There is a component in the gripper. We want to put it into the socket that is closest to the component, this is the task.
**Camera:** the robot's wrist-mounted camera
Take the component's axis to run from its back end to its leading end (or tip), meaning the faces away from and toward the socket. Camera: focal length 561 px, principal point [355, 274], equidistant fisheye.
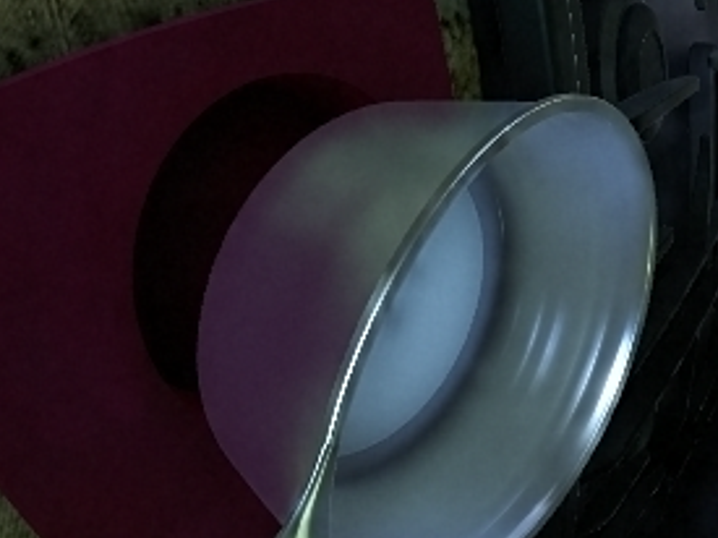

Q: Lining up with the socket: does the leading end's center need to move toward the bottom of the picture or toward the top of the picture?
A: up

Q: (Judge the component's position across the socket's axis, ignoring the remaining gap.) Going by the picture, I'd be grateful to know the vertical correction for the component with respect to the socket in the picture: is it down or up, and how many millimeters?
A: Up, 3.8 mm

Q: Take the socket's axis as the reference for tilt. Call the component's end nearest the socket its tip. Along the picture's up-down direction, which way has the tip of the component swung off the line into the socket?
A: Upward

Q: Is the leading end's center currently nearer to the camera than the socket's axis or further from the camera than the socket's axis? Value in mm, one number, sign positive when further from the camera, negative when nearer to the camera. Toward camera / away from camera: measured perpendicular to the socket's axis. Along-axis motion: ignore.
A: -0.7

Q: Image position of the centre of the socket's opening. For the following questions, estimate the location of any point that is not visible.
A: [308, 260]

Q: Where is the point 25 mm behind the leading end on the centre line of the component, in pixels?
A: [540, 386]

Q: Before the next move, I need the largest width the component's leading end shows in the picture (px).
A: 404 px

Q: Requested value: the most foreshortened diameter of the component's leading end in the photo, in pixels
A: 280 px

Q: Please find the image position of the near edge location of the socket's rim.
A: [143, 205]

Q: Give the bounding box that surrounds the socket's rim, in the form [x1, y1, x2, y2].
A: [132, 72, 428, 433]

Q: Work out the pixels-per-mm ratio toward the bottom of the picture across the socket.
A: 6.5

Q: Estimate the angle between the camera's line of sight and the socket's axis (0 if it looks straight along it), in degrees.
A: 40.0°

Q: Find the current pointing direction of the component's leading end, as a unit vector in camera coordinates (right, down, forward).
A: [-0.65, -0.28, 0.70]

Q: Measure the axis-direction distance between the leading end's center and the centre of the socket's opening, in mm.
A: 17.5 mm

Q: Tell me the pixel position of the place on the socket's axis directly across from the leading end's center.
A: [390, 284]

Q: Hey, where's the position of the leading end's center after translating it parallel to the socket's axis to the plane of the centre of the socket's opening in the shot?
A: [297, 283]
